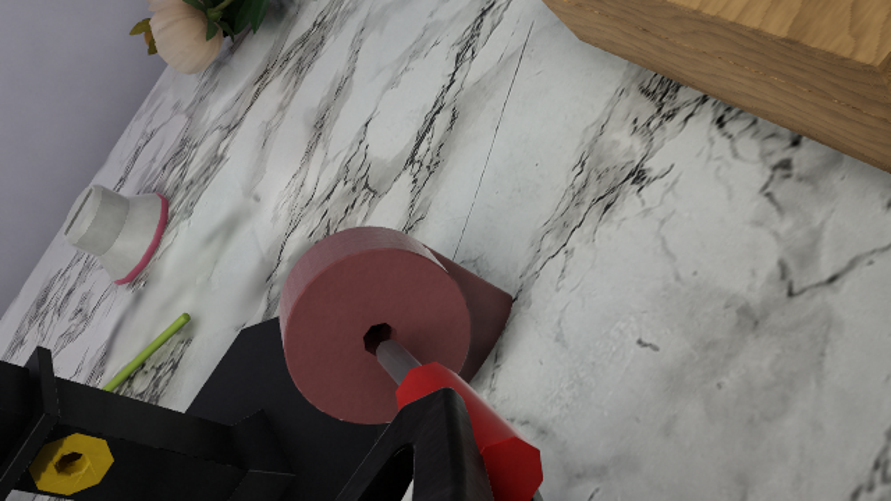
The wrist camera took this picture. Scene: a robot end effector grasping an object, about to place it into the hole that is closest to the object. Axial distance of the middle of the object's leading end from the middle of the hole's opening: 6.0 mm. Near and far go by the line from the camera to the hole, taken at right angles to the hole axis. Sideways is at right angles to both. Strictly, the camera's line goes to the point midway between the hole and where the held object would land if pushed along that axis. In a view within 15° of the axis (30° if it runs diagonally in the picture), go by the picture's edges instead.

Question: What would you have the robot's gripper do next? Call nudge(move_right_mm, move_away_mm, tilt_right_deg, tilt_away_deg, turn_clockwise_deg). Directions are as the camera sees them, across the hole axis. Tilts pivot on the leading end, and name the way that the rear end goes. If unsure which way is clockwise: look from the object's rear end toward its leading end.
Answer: nudge(0.1, 0.5, -7, 2, 0)
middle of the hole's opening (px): (381, 339)
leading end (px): (384, 346)
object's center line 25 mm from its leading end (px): (412, 377)
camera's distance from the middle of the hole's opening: 21.4 cm
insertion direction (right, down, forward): [-0.26, -0.27, 0.93]
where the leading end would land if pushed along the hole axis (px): (380, 338)
